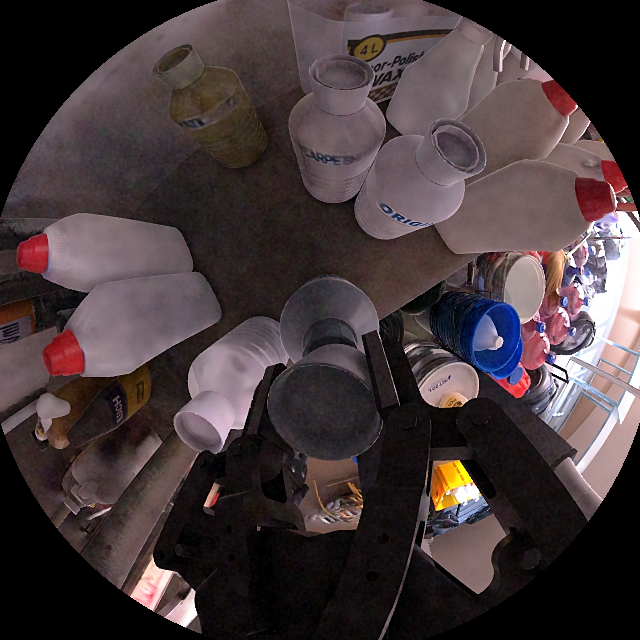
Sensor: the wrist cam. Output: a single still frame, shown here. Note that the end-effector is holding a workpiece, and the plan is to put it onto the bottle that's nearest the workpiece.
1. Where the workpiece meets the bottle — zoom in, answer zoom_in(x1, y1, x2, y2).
zoom_in(240, 290, 410, 460)
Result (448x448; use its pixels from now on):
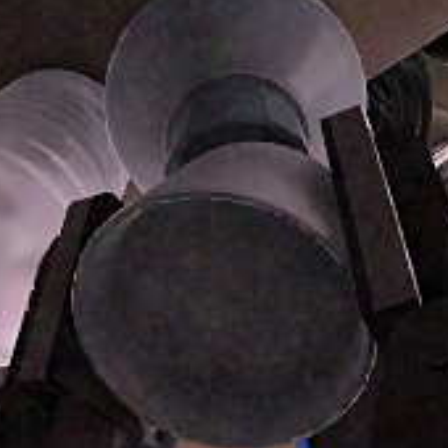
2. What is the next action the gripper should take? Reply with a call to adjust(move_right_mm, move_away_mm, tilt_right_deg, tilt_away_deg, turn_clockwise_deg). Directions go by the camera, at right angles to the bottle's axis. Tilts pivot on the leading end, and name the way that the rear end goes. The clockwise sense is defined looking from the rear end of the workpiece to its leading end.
adjust(-2.5, -0.4, 12, 6, 0)
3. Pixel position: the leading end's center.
[258, 241]
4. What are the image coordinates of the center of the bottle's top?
[241, 188]
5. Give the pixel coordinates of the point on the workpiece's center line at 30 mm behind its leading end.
[220, 327]
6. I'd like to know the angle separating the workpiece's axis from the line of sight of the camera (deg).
26 degrees
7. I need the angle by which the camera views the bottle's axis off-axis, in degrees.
24 degrees
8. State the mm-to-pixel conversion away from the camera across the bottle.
4.2
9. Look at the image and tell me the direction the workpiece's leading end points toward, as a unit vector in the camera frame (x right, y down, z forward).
[0.24, -0.15, 0.96]
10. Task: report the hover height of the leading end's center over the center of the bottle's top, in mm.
23 mm
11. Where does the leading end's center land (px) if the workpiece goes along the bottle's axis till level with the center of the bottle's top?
[253, 189]
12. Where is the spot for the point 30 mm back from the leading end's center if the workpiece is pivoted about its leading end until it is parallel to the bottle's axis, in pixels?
[268, 342]
